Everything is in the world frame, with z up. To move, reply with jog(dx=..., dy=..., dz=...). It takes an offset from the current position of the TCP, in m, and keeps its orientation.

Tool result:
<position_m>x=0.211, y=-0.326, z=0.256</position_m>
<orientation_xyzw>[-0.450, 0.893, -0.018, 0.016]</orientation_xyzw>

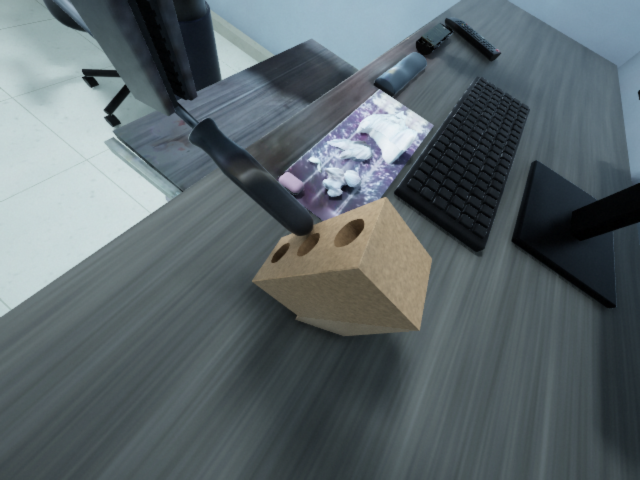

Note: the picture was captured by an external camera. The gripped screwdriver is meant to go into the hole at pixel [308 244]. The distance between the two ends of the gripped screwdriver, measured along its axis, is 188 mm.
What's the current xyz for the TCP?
x=0.211, y=-0.326, z=0.256
